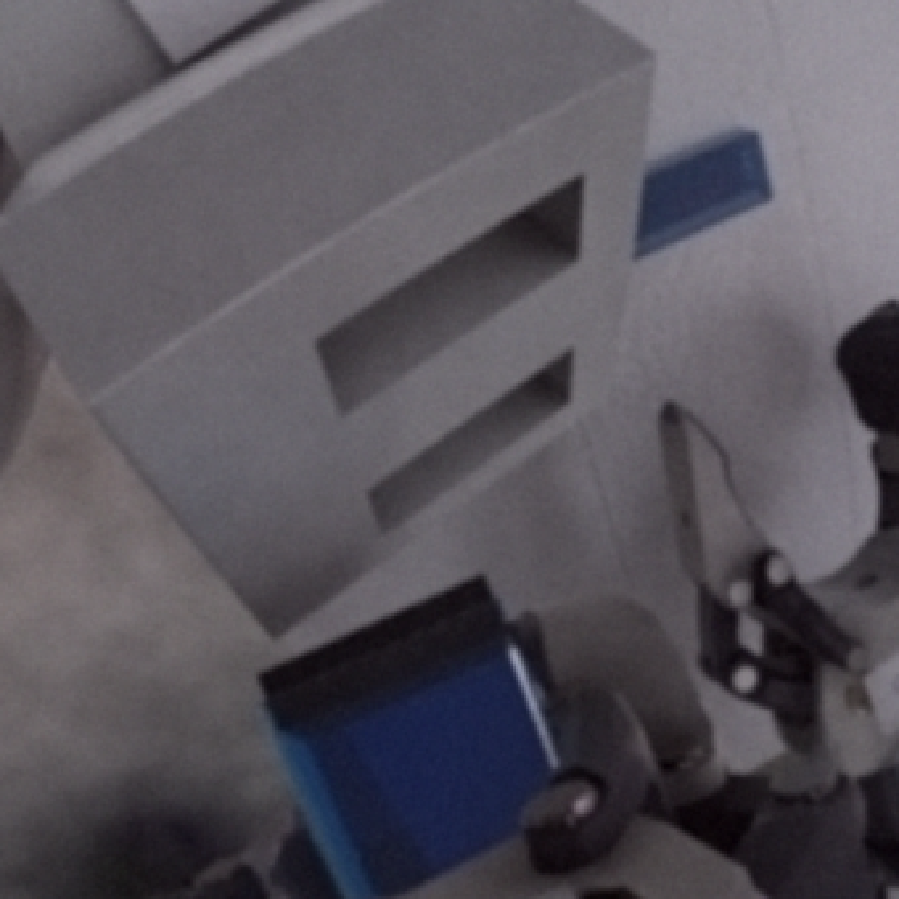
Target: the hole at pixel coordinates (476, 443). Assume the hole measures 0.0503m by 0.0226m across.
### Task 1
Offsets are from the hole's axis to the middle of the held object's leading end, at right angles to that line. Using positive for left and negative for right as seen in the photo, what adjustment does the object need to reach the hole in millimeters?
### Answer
-39 mm
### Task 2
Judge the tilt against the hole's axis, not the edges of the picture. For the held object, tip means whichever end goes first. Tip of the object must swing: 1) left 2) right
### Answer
1
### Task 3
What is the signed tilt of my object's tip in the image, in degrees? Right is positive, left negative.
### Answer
15°
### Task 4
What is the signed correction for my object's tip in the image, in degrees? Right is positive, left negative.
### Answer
-15°
